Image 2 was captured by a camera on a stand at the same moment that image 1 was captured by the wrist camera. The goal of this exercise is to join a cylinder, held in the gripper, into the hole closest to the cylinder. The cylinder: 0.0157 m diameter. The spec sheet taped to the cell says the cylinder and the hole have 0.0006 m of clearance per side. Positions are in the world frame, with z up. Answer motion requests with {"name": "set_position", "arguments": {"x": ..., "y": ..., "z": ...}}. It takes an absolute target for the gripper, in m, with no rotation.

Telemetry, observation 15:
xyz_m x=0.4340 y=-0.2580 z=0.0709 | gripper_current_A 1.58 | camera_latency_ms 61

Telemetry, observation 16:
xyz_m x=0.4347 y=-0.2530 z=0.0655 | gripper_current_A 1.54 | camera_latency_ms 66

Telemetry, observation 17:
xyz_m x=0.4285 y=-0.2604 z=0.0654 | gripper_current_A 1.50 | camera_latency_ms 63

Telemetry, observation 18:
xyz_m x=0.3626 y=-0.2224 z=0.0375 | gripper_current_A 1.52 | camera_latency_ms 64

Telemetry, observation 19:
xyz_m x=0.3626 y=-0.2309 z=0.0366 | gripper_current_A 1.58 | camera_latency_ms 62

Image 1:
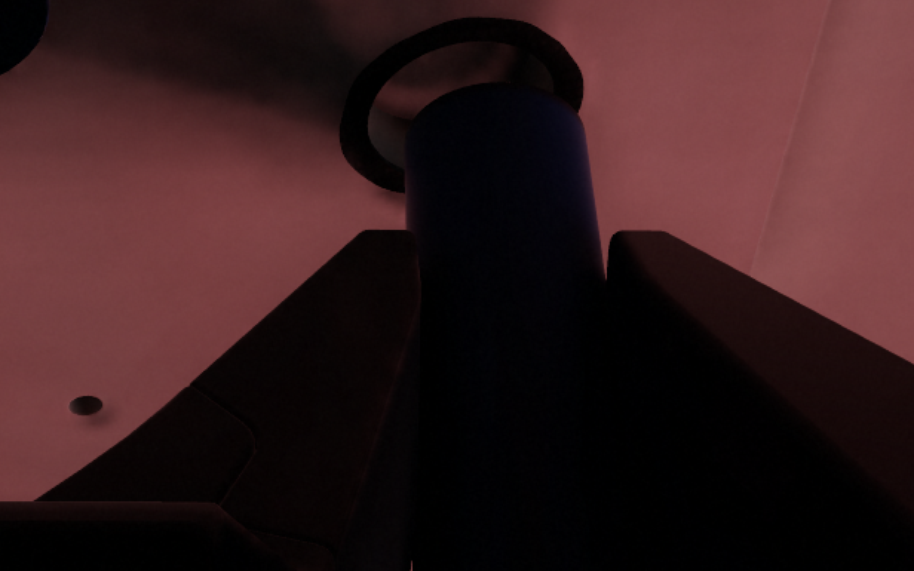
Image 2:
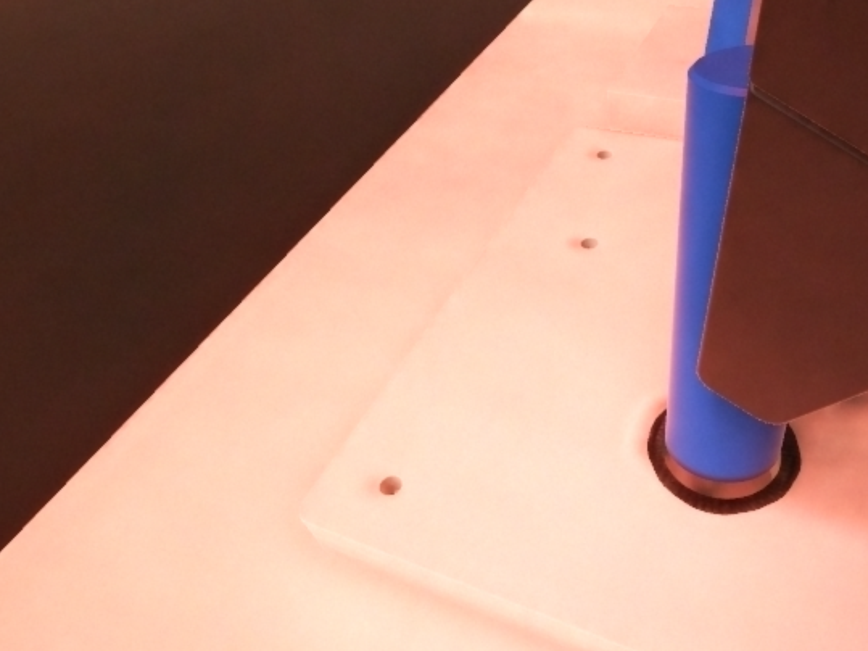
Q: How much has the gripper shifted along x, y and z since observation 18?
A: x=0.0000 y=-0.0085 z=-0.0009

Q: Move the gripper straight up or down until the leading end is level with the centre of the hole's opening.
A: {"name": "set_position", "arguments": {"x": 0.3626, "y": -0.2309, "z": 0.0327}}
